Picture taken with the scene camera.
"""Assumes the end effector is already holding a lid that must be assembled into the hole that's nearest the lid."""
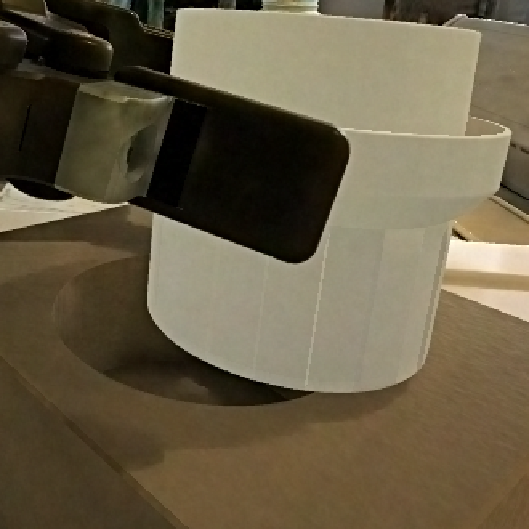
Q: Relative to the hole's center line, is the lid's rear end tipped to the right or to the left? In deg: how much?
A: Right, 1 degree
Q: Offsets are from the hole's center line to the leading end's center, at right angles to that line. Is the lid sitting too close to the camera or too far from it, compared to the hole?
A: Too close
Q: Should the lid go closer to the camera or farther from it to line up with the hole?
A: Farther
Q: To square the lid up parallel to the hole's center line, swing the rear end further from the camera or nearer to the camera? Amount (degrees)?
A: Nearer, 4 degrees
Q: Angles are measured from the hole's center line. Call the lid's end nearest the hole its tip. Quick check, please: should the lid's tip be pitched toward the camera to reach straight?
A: No
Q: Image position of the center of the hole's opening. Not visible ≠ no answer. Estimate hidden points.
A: (199, 313)
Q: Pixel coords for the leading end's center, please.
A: (279, 322)
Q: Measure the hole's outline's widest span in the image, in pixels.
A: 303 px
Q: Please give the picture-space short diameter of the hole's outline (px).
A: 146 px
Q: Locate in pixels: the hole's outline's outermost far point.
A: (212, 257)
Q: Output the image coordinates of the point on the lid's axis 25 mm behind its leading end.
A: (294, 211)
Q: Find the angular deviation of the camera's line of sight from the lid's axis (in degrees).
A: 67 degrees
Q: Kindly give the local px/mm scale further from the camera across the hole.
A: 2.1
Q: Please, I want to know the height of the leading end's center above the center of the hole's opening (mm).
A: 3.1 mm
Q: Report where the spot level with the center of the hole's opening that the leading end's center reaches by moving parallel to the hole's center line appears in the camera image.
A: (278, 335)
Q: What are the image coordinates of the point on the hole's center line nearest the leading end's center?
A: (200, 301)
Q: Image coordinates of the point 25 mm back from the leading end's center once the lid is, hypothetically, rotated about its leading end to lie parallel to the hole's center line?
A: (292, 213)
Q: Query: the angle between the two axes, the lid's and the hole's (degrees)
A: 4 degrees
